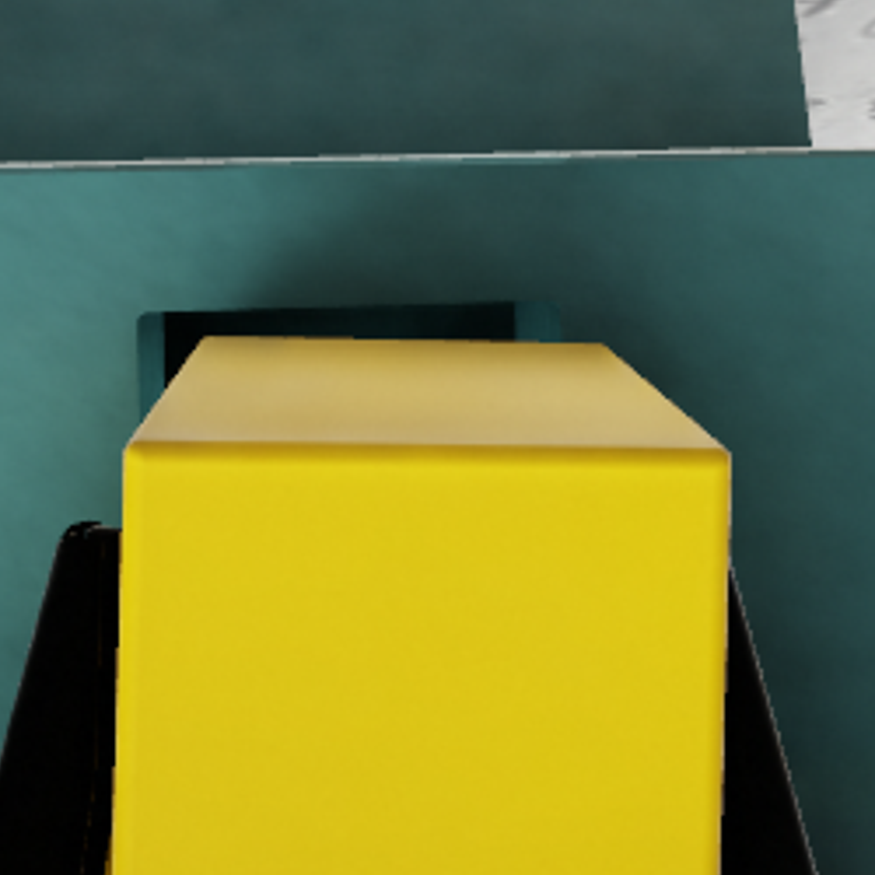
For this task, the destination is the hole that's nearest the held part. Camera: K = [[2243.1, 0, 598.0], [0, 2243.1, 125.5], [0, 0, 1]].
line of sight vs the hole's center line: 9°
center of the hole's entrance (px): (355, 503)
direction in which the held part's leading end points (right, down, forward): [-0.11, 0.00, 0.99]
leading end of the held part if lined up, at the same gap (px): (355, 506)
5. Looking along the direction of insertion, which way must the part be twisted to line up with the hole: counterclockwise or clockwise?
counterclockwise
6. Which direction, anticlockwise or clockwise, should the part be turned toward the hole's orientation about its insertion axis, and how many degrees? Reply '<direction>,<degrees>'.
anticlockwise,3
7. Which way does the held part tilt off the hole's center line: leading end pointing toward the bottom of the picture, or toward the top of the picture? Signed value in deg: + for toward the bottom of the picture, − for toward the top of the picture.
0
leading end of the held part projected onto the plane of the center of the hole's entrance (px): (399, 523)
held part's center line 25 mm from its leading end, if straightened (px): (423, 605)
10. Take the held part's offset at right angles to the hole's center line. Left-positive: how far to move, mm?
2.9 mm
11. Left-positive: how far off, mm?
-2.9 mm
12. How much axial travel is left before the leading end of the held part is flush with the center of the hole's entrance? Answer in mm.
Unclear from nearly end-on: about 0 to 9 mm. A side view would help.
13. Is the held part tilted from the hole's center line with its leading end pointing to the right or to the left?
right
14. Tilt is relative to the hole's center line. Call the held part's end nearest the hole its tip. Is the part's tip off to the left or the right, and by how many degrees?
The right, 2°
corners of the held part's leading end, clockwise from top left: (200, 334), (606, 342), (595, 715), (189, 715)
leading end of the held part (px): (400, 527)
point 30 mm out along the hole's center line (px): (372, 594)
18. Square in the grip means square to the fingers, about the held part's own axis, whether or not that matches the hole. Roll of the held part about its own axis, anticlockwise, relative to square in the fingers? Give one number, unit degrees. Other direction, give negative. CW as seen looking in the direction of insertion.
-1
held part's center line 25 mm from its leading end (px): (410, 608)
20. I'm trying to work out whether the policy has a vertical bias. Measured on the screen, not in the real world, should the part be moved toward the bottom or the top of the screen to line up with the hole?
Top
